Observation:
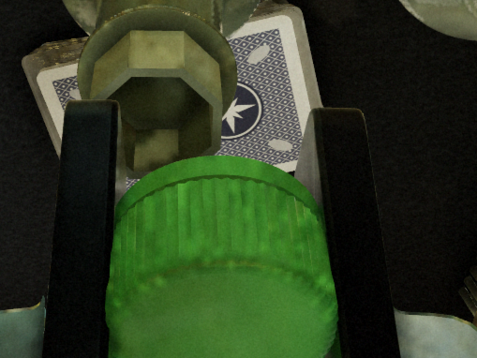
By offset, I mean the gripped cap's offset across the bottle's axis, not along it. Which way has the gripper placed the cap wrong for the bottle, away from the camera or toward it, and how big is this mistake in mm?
Toward the camera, 1.7 mm.

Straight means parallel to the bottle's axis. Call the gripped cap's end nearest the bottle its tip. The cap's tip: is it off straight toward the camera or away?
Toward, by 7°.

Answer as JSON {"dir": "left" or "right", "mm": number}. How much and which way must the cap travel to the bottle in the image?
{"dir": "left", "mm": 8.0}
